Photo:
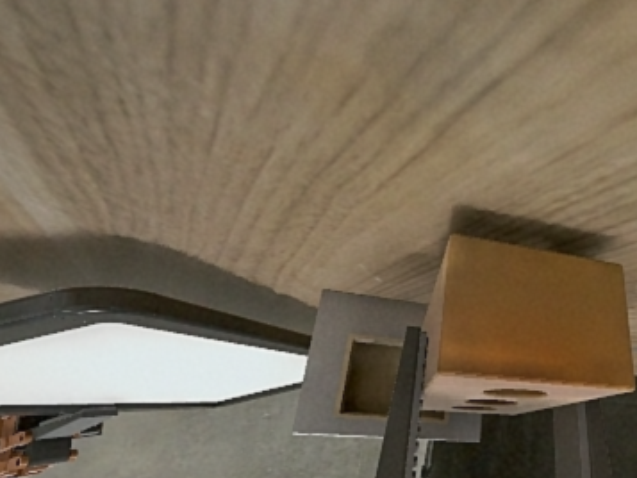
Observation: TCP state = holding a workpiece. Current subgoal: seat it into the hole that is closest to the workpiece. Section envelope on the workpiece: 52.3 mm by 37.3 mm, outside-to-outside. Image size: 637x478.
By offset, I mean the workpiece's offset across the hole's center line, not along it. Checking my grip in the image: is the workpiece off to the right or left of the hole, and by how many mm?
Right, 32.5 mm

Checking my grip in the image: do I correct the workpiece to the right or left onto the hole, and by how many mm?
Left, 32.5 mm

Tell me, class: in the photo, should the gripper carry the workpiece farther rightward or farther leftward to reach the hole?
It should carry it farther leftward.

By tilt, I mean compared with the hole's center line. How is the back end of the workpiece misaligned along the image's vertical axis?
Tilted up

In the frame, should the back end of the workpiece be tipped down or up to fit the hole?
down

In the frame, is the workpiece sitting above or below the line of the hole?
Above
